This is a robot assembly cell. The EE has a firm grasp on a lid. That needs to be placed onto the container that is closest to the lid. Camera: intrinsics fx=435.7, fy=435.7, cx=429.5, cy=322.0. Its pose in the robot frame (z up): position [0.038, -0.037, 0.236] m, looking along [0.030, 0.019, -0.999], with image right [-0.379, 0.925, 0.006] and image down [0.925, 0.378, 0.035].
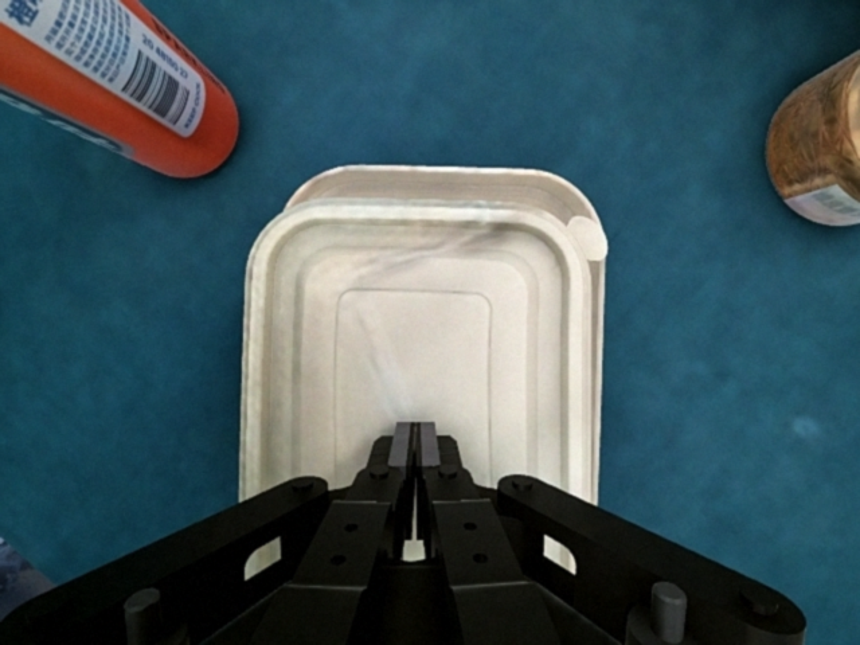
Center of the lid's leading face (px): [422, 443]
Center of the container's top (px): [437, 399]
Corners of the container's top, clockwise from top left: [276, 162], [609, 171], [591, 627], [270, 620]
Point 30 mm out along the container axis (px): [439, 418]
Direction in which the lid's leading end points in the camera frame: [-0.03, 0.02, 1.00]
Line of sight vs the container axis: 12 degrees
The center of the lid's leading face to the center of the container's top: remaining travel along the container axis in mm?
Can't tell exactly from nearly end-on: probably 0 to 18 mm. A side view would help.
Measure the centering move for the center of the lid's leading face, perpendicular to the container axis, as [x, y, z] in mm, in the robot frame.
[-15.5, 0.1, 0.0]
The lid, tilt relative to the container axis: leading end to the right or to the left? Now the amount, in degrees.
1 degree left
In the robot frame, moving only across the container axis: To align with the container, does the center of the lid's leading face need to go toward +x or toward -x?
-x
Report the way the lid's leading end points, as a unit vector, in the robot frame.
[0.06, 0.00, -1.00]
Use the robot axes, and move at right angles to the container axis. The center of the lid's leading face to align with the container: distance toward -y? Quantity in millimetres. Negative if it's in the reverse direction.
0
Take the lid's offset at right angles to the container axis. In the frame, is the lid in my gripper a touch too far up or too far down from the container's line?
down
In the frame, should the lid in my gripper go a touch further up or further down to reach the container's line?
up
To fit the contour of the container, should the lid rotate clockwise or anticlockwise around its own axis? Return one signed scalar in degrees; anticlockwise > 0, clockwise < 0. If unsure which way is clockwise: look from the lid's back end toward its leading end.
1
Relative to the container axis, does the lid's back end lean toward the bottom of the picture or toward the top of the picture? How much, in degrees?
3 degrees up
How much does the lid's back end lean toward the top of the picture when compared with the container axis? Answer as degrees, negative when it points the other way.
3
